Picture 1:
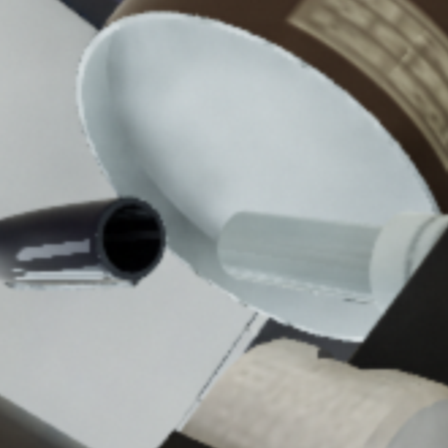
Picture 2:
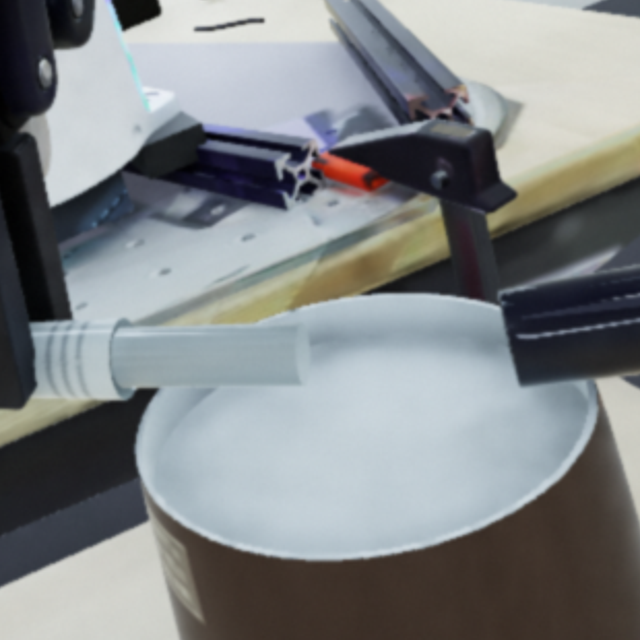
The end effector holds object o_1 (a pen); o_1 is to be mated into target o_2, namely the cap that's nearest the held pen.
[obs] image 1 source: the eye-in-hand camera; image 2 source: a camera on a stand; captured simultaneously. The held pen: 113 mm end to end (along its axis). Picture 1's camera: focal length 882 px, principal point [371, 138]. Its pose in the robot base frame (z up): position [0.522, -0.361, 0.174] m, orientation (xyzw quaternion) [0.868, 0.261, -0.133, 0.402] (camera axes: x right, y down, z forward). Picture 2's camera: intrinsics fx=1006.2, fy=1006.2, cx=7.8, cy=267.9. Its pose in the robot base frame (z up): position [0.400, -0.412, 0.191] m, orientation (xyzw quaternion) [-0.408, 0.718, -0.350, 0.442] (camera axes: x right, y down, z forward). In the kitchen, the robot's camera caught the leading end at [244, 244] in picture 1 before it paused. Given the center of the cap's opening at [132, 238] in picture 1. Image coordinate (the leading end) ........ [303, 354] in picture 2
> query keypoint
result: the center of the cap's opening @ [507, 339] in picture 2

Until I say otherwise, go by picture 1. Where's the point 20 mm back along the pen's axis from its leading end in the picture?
[359, 260]
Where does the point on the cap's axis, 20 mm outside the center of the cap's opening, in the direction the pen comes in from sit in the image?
[219, 230]
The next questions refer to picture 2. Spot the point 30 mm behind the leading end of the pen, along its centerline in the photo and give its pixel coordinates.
[103, 357]
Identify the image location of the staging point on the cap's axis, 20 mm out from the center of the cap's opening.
[347, 363]
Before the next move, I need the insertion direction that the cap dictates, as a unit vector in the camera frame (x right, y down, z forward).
[0.89, -0.19, -0.42]
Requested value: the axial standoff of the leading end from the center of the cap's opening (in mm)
25.5 mm
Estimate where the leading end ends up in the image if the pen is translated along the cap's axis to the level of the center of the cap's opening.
[504, 322]
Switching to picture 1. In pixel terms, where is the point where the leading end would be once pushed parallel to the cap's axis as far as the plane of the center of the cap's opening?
[129, 252]
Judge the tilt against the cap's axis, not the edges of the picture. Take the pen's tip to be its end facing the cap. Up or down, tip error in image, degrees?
Up 8°
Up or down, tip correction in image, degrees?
Down 8°
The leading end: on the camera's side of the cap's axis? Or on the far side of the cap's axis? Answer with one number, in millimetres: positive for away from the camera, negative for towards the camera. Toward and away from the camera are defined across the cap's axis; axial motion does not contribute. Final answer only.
-0.6
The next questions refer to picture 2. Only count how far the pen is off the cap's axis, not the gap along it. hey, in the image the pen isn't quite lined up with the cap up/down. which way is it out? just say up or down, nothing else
up
